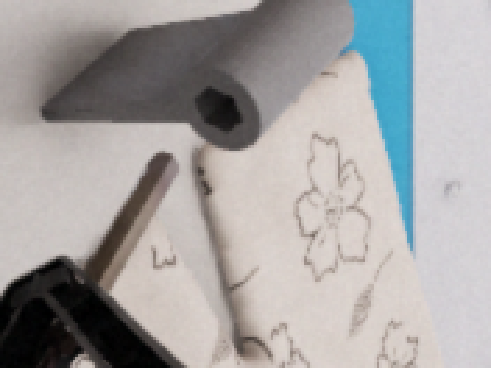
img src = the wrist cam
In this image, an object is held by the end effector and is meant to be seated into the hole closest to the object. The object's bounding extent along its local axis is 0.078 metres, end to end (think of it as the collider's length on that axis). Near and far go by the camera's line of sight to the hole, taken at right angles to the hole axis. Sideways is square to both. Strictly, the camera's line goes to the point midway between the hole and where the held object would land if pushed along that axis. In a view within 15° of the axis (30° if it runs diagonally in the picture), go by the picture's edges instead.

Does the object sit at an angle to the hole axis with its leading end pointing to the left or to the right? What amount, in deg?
11° left

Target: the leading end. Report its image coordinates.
(166, 160)

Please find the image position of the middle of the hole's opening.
(218, 110)

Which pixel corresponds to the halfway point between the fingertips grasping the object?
(52, 301)

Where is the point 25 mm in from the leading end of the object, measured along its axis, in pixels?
(114, 249)

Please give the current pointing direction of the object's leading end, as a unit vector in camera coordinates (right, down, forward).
[0.45, -0.73, 0.52]

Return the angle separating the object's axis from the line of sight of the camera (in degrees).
51

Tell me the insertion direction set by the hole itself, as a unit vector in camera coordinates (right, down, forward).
[0.62, -0.61, 0.49]

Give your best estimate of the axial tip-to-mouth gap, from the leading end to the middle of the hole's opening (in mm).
20.5

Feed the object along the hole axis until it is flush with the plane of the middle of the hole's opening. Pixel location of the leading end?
(221, 105)
